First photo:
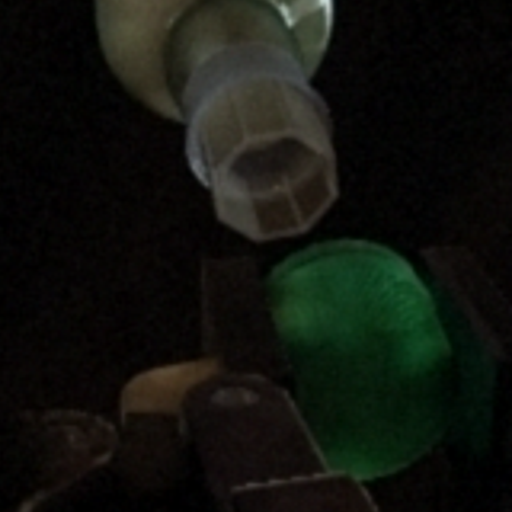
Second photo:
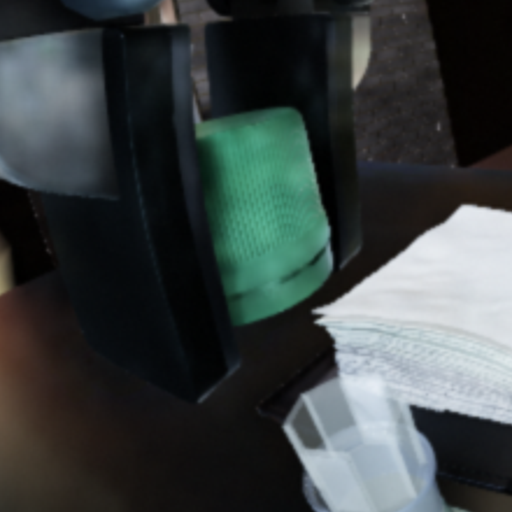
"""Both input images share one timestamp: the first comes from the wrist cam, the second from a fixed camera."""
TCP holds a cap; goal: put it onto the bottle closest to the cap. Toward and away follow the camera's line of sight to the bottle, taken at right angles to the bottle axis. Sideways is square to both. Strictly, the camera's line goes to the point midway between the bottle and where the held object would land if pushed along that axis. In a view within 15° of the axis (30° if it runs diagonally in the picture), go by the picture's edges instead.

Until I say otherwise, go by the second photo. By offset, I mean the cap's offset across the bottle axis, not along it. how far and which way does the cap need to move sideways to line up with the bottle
6.2 mm right
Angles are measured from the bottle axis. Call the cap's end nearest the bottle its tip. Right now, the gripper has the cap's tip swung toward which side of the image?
Left
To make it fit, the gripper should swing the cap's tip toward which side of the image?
Right
